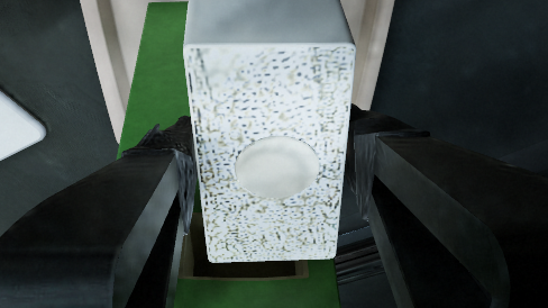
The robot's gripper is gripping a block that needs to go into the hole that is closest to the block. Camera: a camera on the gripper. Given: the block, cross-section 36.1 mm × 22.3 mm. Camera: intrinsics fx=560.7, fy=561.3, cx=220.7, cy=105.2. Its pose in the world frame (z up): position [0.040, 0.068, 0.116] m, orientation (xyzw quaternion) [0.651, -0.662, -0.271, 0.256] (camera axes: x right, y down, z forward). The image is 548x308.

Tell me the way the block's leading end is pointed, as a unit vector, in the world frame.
[-0.99, -0.04, 0.10]
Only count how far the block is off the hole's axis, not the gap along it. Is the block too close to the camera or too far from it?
Too close
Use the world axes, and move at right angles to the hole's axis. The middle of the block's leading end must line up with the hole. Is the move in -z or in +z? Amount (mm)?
4 mm -z
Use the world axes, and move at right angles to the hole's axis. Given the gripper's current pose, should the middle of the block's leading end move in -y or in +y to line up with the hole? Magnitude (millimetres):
8 mm +y
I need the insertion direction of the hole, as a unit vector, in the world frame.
[-1.00, -0.03, 0.00]
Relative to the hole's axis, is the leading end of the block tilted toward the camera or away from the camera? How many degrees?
6° toward
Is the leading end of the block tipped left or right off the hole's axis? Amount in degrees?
1° right
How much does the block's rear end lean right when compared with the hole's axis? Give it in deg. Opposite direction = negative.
-1
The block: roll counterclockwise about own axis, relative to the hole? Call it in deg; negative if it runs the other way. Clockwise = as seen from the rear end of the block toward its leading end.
+1
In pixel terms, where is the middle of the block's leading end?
(269, 231)
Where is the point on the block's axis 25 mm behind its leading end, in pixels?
(268, 171)
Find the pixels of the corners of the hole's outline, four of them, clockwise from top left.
(187, 214), (298, 213), (304, 277), (182, 278)
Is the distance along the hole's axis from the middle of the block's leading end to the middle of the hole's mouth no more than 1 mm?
no
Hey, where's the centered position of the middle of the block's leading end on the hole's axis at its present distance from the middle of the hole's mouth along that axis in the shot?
(241, 220)
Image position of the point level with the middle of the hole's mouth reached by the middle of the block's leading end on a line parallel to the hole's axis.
(269, 255)
